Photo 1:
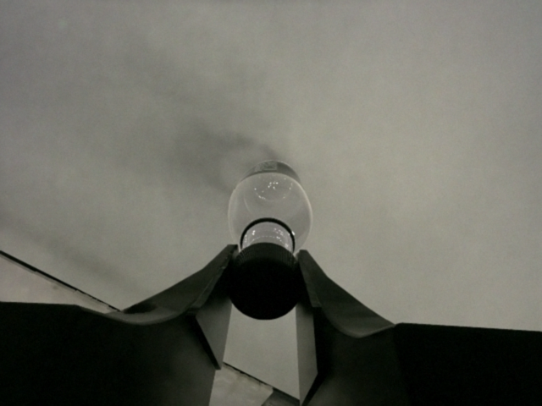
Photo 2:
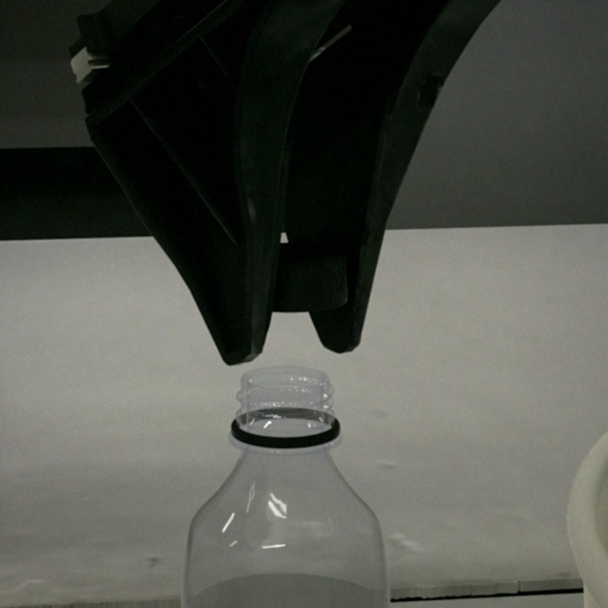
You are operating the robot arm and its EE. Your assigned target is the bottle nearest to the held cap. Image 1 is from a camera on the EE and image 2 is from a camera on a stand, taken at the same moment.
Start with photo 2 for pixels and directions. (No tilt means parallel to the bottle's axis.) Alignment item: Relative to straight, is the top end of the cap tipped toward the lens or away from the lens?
The top end is tipped 2° away from the lens.
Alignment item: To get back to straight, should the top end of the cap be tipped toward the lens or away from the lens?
The top end should be tipped 2° toward the lens.
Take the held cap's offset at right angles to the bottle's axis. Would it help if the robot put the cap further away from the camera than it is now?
Yes
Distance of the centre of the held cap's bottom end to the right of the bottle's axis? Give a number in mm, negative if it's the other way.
2.3
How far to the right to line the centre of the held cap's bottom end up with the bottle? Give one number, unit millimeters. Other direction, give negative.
-2.3
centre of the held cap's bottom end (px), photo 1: [265, 272]
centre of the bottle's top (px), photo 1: [266, 256]
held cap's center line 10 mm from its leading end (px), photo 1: [264, 285]
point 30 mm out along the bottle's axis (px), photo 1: [264, 289]
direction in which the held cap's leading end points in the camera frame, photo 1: [0.03, -0.34, 0.94]
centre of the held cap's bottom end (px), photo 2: [292, 301]
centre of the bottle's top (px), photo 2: [285, 377]
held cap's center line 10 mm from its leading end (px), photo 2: [292, 265]
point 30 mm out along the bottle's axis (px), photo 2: [284, 272]
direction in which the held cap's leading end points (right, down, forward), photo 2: [0.01, 0.98, 0.21]
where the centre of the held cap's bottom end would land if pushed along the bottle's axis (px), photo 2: [293, 380]
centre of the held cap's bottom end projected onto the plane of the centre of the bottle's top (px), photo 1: [267, 249]
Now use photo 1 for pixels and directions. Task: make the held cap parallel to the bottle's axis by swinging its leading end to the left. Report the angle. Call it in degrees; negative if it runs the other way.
1
